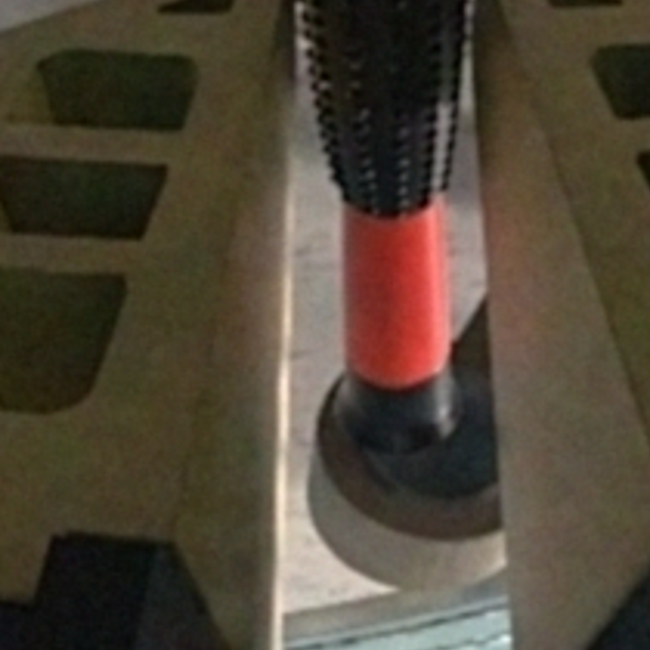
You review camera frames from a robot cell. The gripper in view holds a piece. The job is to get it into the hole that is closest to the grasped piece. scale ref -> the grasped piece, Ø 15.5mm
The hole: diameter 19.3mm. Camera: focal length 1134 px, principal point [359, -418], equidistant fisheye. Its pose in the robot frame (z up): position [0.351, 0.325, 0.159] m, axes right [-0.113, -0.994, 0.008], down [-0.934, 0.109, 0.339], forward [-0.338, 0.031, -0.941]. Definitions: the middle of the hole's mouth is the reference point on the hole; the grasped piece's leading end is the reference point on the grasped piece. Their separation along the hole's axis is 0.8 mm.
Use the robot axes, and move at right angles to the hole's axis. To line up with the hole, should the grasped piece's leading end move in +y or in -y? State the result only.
-y
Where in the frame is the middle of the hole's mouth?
[442, 435]
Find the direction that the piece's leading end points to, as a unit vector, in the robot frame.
[-1.00, 0.08, 0.00]
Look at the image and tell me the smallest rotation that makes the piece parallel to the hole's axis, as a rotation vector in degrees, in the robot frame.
[0, 0, -7]
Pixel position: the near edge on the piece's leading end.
[383, 460]
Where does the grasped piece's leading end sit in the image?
[398, 410]
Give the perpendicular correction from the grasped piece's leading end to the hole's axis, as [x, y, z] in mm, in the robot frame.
[-1.1, -5.4, 3.3]
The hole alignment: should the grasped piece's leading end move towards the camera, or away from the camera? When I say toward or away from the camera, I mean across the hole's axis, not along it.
towards
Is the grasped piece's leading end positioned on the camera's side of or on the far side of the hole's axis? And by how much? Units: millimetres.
far side, 2 mm
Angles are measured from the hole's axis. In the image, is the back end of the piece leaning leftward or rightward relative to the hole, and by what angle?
Leftward, 7°
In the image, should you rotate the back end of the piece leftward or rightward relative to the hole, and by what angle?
Rightward, 7°
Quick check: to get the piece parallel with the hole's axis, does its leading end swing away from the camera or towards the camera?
towards
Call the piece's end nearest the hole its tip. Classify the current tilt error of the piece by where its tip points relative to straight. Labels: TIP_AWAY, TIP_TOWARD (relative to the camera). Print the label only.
TIP_AWAY
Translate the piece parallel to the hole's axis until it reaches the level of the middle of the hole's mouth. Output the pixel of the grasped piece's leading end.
[397, 413]
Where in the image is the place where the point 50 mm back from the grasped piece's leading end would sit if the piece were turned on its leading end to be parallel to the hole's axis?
[454, 171]
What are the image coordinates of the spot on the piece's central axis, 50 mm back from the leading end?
[390, 172]
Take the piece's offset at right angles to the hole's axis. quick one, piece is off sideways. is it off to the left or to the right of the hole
to the left
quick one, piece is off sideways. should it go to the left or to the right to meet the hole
to the right
